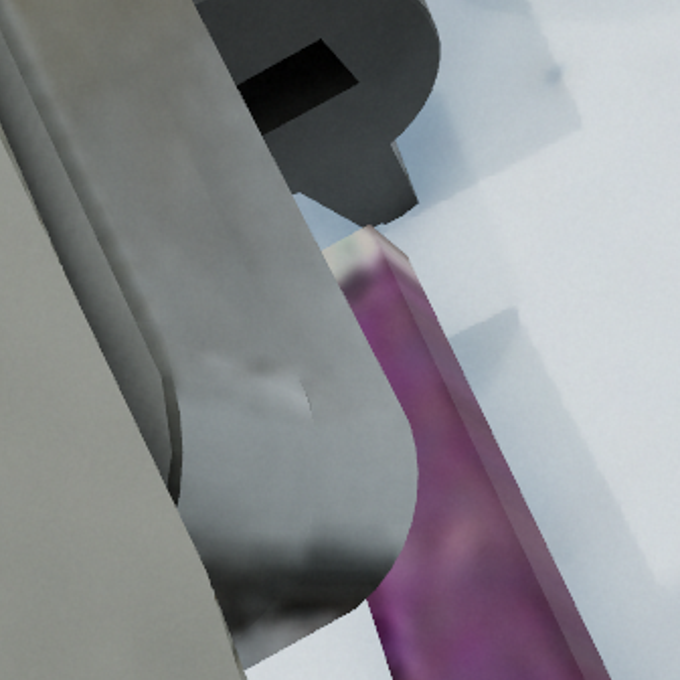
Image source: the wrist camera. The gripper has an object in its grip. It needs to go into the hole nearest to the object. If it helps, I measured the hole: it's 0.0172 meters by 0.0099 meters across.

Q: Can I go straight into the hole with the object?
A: No. Swing the object's back end 3.0 degrees to the left, pivoting on its leading end. Roll it 2.9 degrees clockwise, as seen from its back end. Shift the object 0.6 mm to the left and 9.3 mm nearer to the camera. Then guide it straight in.
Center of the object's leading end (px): [334, 266]
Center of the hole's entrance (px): [273, 97]
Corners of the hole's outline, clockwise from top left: [186, 113], [321, 38], [359, 82], [229, 153]
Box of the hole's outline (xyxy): [186, 38, 359, 153]
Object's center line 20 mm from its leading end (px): [395, 418]
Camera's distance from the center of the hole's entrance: 18.5 cm
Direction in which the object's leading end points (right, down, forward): [-0.30, -0.76, 0.57]
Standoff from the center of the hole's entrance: 17.6 mm
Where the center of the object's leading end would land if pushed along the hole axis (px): [294, 143]
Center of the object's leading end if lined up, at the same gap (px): [314, 223]
